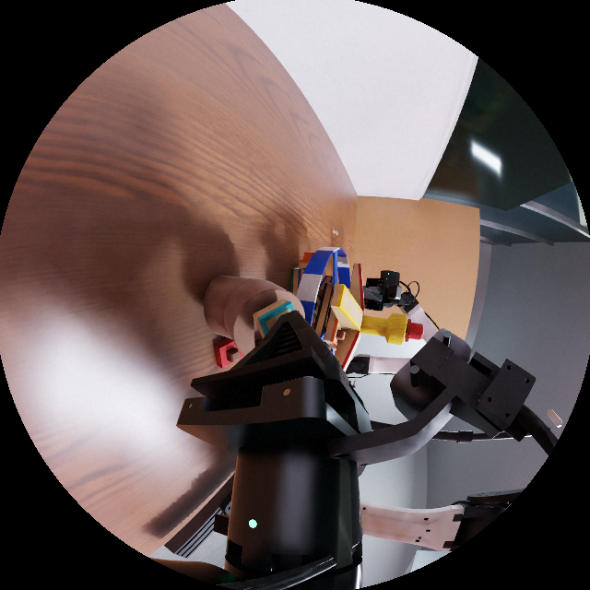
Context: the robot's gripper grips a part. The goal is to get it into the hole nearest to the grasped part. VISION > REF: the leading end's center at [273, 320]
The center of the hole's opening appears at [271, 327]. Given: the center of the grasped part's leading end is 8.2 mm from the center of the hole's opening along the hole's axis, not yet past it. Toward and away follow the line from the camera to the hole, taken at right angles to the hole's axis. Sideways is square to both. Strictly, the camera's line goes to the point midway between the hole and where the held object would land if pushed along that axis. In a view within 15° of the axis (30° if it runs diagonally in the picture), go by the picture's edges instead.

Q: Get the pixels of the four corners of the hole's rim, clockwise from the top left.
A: [253, 313], [288, 307], [287, 339], [254, 347]

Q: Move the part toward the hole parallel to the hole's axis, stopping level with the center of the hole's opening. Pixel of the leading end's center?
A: [269, 317]

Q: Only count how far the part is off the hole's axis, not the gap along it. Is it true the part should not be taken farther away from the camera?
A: No

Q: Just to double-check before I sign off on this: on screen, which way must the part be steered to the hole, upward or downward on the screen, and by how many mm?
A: Downward, 6 mm

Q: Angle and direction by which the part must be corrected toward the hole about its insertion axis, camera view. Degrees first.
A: 18° clockwise

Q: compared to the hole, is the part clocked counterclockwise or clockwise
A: counterclockwise

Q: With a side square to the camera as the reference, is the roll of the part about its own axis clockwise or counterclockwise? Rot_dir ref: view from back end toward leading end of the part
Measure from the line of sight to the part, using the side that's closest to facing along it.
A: Clockwise

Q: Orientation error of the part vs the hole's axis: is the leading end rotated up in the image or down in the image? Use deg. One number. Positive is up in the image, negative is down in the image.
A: -5
